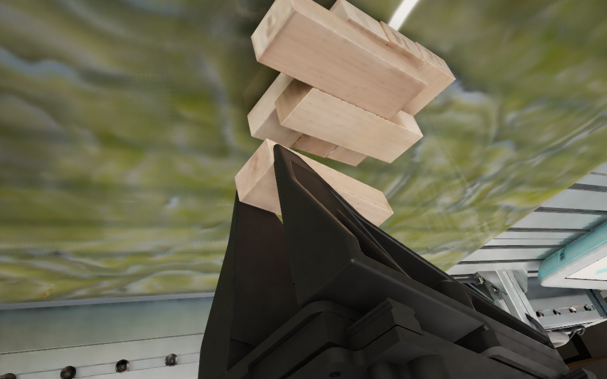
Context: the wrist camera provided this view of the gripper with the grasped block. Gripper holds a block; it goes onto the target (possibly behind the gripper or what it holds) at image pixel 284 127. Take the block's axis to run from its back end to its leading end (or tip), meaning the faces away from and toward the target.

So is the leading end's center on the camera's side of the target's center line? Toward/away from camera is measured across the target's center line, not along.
No
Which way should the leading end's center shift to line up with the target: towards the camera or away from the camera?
Towards
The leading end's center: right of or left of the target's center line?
Right
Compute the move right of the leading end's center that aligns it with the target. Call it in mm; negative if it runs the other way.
-7
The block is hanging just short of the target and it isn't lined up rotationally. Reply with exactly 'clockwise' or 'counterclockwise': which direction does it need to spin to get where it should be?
counterclockwise
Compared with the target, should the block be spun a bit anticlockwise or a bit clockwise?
anticlockwise
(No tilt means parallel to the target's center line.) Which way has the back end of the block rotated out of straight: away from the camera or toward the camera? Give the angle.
Toward the camera, 9.1°
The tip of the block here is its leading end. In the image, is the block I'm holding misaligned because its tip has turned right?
No
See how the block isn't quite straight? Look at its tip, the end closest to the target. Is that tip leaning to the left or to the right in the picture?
Left
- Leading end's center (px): (314, 185)
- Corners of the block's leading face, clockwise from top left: (266, 137), (382, 191), (351, 220), (233, 177)
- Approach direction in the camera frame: [-0.22, -0.81, 0.54]
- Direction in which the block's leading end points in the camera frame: [-0.26, -0.70, 0.66]
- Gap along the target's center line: 33 mm
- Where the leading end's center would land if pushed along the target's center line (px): (299, 133)
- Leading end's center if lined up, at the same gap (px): (298, 180)
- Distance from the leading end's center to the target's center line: 10 mm
